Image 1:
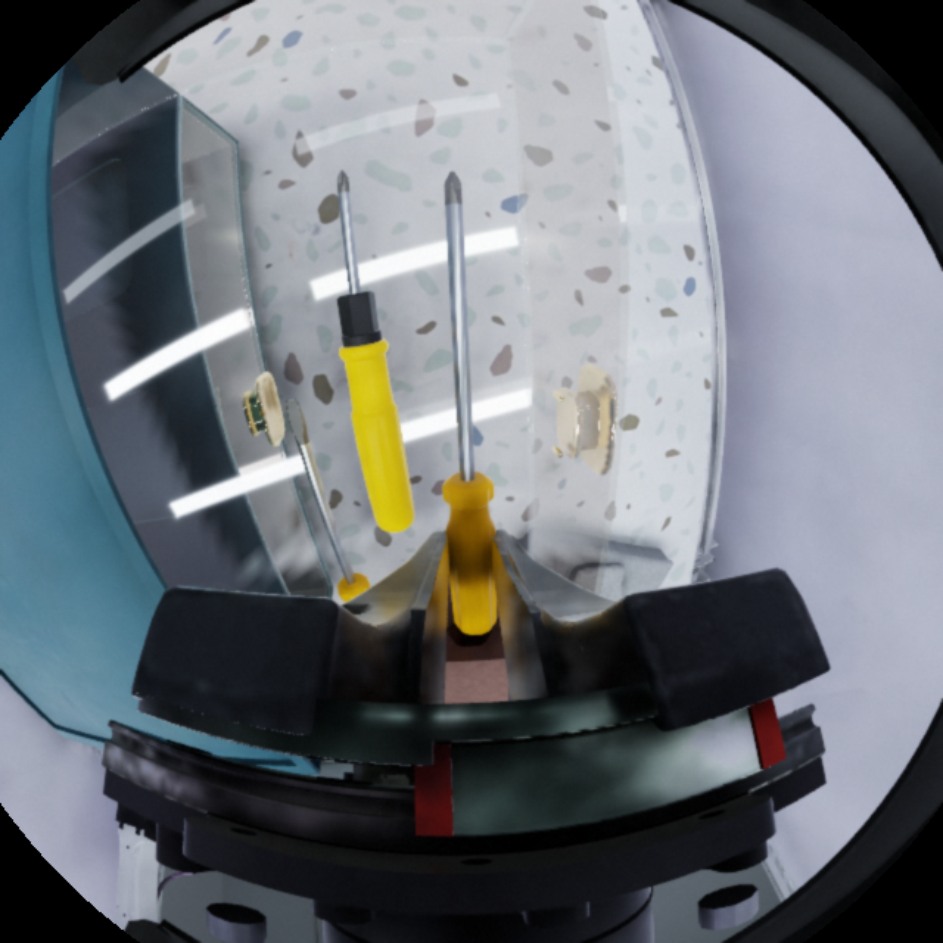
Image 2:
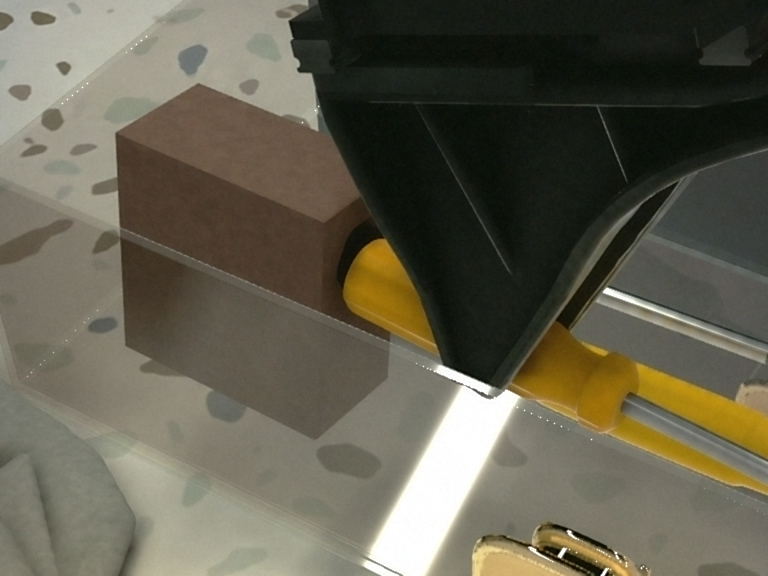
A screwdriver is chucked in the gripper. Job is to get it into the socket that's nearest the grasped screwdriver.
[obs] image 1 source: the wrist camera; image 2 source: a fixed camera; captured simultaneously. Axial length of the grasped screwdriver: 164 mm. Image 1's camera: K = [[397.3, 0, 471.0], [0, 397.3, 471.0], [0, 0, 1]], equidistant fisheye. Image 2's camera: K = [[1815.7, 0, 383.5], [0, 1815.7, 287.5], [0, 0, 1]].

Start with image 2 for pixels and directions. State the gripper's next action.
Tilt the screwdriver's tail end 2° up in the image, pivoting on its leading end. Move the screwdriver 3.5 mm up in the image. Then guide it straight in.
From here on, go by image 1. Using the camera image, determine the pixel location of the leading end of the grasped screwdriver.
(475, 622)
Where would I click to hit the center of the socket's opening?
(470, 630)
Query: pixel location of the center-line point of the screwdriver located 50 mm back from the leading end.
(470, 524)
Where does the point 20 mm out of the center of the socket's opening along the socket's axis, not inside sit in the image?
(467, 598)
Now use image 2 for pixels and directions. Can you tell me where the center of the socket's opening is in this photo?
(361, 254)
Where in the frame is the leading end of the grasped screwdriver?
(361, 272)
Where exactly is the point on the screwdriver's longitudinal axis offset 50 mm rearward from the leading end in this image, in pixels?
(552, 365)
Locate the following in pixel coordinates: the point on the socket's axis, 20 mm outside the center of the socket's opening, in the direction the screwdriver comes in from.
(435, 286)
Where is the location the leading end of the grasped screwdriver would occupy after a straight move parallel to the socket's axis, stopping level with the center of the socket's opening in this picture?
(354, 268)
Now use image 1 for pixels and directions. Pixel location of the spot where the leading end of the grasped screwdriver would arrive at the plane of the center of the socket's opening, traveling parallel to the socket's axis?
(475, 625)
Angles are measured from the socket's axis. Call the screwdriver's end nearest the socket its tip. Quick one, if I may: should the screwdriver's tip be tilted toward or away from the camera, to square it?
Away
